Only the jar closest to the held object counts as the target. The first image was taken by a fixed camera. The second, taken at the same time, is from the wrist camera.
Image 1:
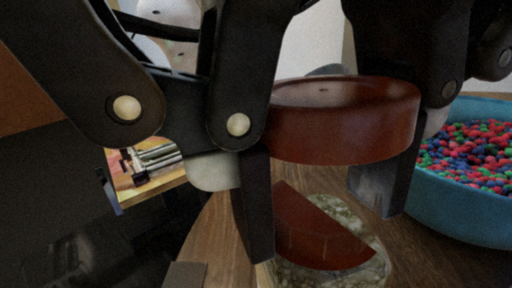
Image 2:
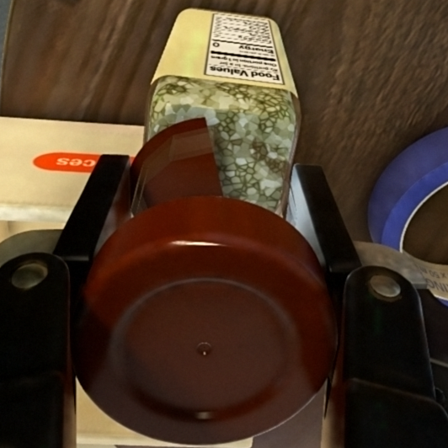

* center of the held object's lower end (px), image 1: (322, 129)
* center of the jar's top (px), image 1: (318, 190)
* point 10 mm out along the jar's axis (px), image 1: (321, 165)
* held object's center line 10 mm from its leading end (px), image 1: (323, 94)
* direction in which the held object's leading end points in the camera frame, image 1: [0.08, 0.92, 0.39]
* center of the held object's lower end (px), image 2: (206, 298)
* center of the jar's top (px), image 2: (213, 219)
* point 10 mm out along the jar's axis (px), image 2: (211, 251)
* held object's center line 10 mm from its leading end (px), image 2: (204, 342)
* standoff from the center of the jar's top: 22.4 mm
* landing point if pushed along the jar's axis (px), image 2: (211, 218)
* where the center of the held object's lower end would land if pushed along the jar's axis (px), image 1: (317, 190)

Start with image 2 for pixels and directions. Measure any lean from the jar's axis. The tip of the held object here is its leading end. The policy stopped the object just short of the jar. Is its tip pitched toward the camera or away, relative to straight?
Its tip is pitched away from the camera.

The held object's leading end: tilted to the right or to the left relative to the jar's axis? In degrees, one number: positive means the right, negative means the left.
-1

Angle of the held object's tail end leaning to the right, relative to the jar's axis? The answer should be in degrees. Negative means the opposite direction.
1
